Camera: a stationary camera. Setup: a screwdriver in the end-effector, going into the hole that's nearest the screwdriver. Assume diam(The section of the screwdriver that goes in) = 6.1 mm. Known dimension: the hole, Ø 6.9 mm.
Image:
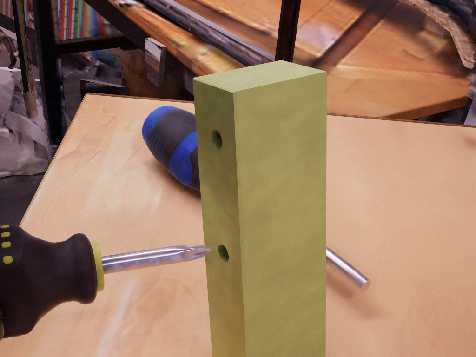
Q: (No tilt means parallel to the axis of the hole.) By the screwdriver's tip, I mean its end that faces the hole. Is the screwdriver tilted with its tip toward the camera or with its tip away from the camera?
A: It's tilted 10.7° with its tip toward the camera.
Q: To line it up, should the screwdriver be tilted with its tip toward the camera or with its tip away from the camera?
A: Tilt it 10.7° with its tip away from the camera.
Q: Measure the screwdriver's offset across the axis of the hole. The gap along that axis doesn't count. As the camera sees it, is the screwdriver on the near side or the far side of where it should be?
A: the near side
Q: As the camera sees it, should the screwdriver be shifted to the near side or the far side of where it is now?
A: the far side
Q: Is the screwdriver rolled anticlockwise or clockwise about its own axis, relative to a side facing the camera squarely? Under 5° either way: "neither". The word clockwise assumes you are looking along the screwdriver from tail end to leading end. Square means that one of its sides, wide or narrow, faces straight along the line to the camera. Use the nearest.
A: clockwise
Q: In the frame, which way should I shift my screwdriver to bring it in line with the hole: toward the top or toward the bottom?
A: bottom
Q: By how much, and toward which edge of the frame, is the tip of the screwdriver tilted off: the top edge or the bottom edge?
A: 10.8° toward the bottom edge
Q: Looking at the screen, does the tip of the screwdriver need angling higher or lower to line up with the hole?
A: Higher
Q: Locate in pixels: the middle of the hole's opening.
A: (223, 253)
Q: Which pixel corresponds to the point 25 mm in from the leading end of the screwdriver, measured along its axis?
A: (140, 259)
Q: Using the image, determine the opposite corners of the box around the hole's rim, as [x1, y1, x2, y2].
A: [218, 244, 228, 262]
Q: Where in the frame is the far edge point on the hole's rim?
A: (219, 254)
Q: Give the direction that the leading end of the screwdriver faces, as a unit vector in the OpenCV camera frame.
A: [0.94, -0.11, 0.32]
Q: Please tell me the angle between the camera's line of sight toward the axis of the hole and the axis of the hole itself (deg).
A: 62.6°
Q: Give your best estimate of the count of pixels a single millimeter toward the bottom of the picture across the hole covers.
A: 2.8
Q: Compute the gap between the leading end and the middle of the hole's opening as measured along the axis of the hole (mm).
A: 6.1 mm
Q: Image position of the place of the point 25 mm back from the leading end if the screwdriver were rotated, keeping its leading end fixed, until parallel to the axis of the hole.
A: (147, 271)
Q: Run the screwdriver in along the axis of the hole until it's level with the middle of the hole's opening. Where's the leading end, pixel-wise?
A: (224, 244)
